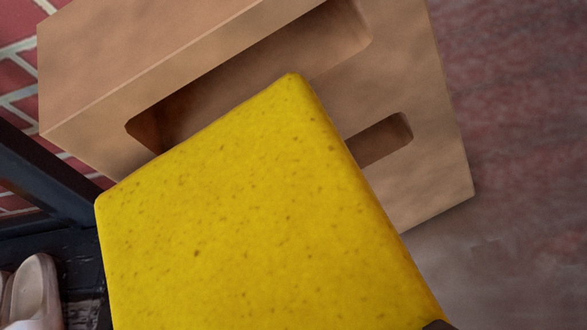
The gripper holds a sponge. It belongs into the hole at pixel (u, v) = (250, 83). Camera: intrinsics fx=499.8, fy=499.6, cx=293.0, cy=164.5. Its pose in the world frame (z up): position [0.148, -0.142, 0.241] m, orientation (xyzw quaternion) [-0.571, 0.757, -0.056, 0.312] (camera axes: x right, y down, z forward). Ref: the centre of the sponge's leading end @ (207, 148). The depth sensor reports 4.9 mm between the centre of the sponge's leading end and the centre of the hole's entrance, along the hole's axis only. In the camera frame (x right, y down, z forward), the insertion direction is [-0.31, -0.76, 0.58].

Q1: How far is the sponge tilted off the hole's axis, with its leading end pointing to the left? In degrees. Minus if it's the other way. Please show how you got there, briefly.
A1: Leading end at (207, 148)
50 mm back along its center line: (260, 295)
If it were straight, that would be at (250, 300)
The difference has a component of 11.1 px to the right
At about 4.17 px/mm, that's 11.1 / 4.17 = 2.7 mm
Its tail end leans asin(2.7 / 50) = 3° that way, so its leading end points to the left
Answer: 3

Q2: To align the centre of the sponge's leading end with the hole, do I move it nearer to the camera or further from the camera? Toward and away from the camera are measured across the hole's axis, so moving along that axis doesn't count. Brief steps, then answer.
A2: Leading end at (207, 148), hole at (250, 83)
Gap along the axis ≈ 4.9 mm
Pushed straight in, it lands at (203, 136)
Its miss has a component of 36.7 px further from the camera
Scale that way ≈ 2.36 px/mm
Offset = 36.7 / 2.36 = 15.6 mm
Answer: Nearer

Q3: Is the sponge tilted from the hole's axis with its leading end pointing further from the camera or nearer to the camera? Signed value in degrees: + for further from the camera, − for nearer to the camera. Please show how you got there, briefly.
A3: Leading end at (207, 148)
50 mm back along its center line: (260, 295)
If it were straight, that would be at (250, 300)
The difference has a component of 0.6 px nearer to the camera
At about 1.63 px/mm, that's 0.6 / 1.63 = 0.4 mm
Its tail end leans asin(0.4 / 50) = 0° that way
Answer: 0

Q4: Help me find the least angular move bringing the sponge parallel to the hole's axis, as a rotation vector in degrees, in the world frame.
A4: [0, 1, -3]

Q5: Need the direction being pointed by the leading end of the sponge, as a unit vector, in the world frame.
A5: [0.97, 0.23, 0.01]

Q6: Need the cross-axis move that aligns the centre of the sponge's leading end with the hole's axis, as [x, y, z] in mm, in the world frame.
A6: [3.9, -21.5, 9.0]

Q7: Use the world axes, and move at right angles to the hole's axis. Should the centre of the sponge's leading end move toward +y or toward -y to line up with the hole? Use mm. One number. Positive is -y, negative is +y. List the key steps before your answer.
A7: Move to the right ≈ 17.9 mm, along [0.17, -0.93, -0.32]
Move further from the camera ≈ -15.5 mm, along [-0.06, 0.31, -0.95]
y: 17.9 × -0.93 + -15.5 × 0.31 = -21.5 mm
Answer: 21.5

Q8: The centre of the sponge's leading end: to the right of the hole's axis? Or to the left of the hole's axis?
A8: Left

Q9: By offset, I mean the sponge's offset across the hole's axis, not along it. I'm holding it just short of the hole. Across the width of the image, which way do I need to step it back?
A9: To the right.
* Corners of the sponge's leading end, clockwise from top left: (91, 195), (293, 64), (318, 102), (134, 218)
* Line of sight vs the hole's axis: 44°
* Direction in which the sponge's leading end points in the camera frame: [-0.36, -0.73, 0.58]
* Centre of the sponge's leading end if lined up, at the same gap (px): (254, 94)
